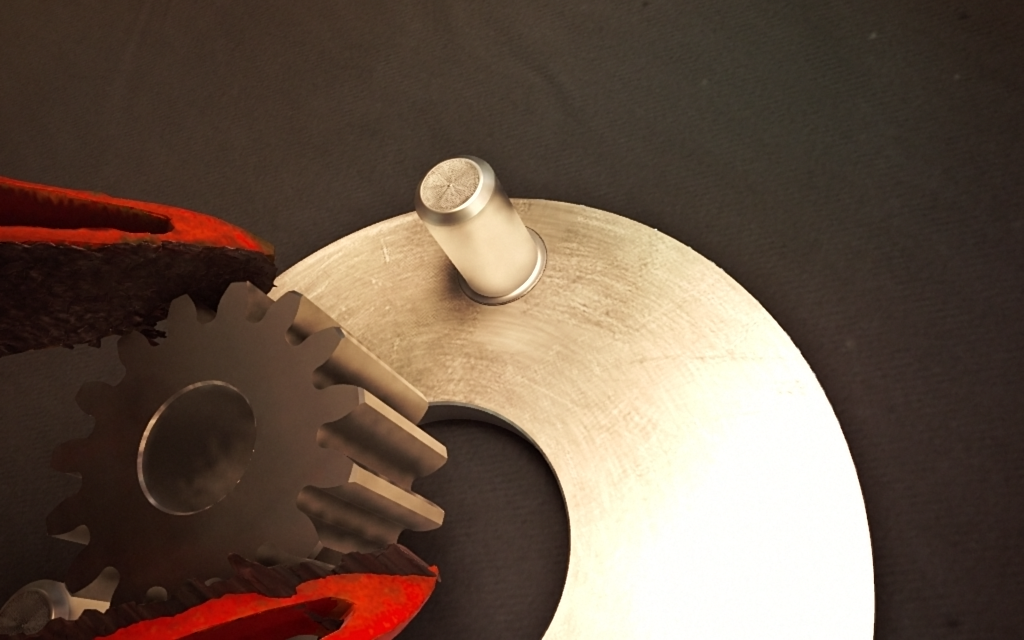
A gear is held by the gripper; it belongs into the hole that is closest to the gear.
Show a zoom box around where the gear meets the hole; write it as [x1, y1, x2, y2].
[110, 70, 680, 640]
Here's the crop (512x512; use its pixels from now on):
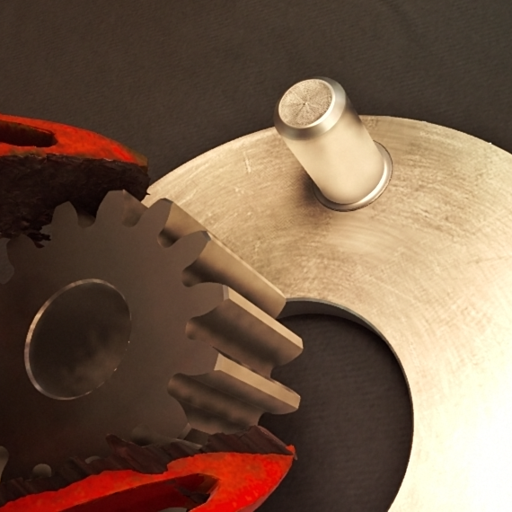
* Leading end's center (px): (178, 380)
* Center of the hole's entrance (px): (277, 429)
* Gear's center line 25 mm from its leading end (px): (78, 338)
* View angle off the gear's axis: 33 degrees
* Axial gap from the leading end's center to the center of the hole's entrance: 26 mm
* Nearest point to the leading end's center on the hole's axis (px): (207, 389)
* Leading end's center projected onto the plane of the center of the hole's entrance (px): (251, 421)

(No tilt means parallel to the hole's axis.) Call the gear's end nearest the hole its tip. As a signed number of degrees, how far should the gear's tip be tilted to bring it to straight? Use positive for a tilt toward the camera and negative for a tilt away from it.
+3°

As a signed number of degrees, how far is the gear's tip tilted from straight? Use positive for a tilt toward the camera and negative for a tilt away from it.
-3°

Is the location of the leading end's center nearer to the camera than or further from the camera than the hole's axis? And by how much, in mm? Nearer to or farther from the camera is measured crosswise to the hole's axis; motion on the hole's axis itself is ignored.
Further, 5 mm

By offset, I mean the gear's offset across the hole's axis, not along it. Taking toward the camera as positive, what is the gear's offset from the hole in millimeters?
-5 mm

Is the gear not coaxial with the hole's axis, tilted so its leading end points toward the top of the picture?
Yes

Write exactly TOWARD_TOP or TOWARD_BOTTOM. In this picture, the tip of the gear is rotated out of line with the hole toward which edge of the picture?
TOWARD_TOP
